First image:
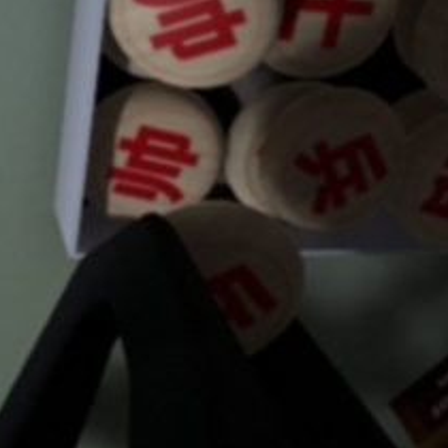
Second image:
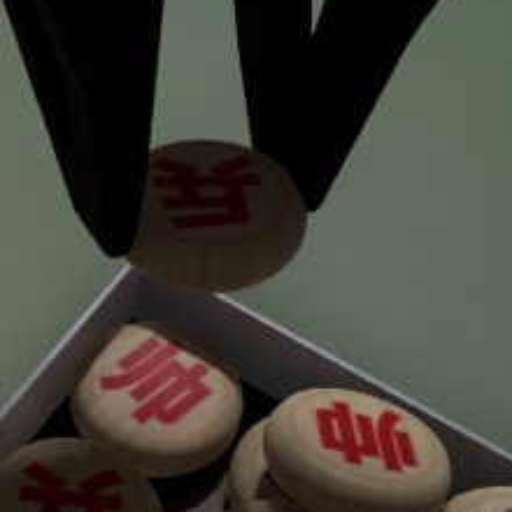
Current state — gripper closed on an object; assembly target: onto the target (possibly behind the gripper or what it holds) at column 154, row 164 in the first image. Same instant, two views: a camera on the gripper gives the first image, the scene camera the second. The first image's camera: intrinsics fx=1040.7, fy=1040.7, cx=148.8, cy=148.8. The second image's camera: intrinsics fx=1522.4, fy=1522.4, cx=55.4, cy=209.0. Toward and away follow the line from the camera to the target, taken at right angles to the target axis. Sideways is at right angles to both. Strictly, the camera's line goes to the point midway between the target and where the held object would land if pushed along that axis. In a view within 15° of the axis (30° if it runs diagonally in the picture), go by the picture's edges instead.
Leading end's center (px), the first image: (204, 266)
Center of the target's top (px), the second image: (159, 382)
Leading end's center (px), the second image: (204, 236)
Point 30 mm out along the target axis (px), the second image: (181, 260)
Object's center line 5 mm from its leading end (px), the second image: (206, 208)
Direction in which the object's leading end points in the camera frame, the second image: [0.00, 0.76, 0.65]
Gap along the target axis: 35.1 mm
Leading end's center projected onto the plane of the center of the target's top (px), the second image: (175, 382)
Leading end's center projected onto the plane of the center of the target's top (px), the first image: (147, 154)
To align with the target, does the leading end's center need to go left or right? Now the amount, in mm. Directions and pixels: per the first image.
Right, 0.2 mm
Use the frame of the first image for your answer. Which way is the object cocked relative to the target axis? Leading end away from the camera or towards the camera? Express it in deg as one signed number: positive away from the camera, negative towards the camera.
-4
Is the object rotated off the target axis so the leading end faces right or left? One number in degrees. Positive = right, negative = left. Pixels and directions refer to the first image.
9
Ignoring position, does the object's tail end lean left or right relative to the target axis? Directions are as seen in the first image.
Left
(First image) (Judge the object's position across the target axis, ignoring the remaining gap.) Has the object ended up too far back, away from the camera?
No
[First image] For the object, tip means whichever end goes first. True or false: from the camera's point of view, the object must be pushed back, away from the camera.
True
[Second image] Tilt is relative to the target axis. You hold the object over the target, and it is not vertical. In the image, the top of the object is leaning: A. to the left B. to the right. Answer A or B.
A
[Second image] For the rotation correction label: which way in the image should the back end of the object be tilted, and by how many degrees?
Right, 5°
